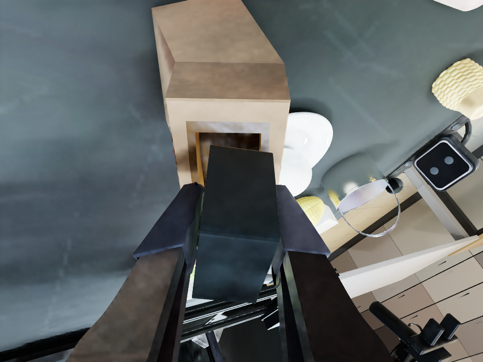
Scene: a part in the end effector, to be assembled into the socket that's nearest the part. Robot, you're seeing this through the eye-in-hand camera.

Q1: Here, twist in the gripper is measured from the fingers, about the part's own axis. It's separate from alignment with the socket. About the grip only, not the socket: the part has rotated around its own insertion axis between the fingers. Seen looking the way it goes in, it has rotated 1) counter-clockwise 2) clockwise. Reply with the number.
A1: 2

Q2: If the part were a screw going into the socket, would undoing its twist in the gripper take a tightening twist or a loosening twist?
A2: It would take a loosening twist of 6.6 degrees.

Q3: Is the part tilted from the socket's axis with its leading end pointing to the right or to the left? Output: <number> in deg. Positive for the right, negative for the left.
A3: 0.4

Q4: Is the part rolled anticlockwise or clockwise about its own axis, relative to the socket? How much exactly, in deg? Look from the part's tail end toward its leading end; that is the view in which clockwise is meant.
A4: 8.0° clockwise

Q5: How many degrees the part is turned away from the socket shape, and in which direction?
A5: 8.0° clockwise

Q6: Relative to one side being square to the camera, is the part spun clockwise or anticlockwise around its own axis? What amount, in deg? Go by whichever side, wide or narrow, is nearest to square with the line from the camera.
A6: 6.8° clockwise

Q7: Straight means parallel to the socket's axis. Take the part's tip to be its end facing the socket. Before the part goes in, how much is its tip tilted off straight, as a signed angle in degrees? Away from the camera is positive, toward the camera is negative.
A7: +2.9°

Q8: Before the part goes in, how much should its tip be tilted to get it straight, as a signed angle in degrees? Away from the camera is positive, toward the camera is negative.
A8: -2.9°

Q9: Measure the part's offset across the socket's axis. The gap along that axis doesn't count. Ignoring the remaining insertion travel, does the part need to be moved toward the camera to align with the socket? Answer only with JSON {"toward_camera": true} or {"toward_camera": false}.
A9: {"toward_camera": true}

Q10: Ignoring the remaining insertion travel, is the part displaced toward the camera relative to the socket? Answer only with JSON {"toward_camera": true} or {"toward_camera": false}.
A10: {"toward_camera": false}

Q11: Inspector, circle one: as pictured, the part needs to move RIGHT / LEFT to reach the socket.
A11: Left

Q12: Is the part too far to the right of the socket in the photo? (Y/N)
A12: Y

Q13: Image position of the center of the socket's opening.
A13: [228, 172]

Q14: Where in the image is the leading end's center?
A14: [233, 185]

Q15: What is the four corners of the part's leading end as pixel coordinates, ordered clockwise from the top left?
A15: [210, 142], [272, 150], [253, 220], [201, 214]

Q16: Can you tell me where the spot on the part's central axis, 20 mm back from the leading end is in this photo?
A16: [232, 228]

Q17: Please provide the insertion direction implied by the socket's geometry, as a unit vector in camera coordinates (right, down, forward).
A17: [0.00, -0.72, 0.69]

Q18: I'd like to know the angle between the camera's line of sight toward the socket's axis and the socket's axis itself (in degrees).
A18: 45.1

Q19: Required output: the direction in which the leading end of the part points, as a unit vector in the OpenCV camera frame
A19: [0.01, -0.69, 0.73]

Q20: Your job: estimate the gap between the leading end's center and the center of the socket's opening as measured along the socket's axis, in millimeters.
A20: 4.9

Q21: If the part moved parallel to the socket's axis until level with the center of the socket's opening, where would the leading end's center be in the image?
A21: [234, 175]
